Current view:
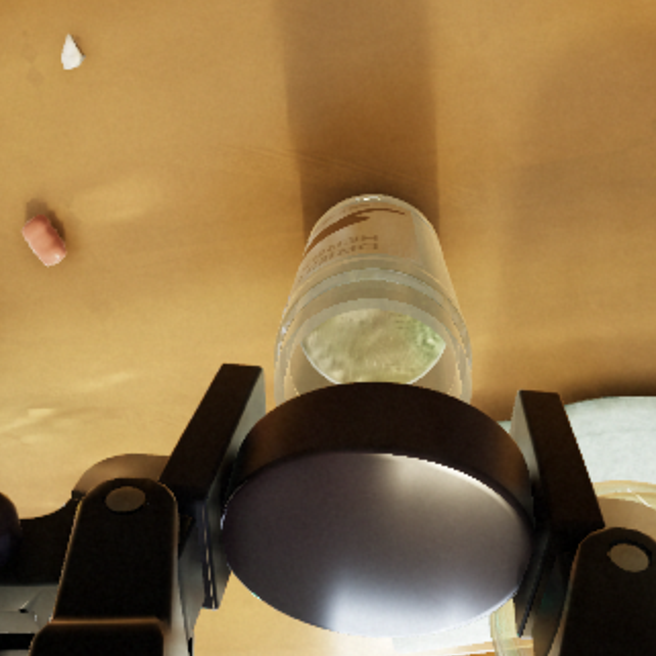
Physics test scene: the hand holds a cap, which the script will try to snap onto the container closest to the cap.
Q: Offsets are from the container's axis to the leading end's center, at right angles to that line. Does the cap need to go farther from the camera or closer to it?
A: Farther from the camera, by 1.1 mm.

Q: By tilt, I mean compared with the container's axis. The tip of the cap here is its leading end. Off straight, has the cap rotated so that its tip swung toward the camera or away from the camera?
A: Toward the camera

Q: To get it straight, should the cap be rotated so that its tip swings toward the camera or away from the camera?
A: Away from the camera

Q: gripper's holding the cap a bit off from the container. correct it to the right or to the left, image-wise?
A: to the left

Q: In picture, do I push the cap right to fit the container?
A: No

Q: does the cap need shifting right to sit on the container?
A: no

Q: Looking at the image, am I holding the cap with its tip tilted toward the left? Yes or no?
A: No

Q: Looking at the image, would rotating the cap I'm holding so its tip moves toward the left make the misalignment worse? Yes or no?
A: No

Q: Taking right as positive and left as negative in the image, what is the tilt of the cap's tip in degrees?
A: 4°
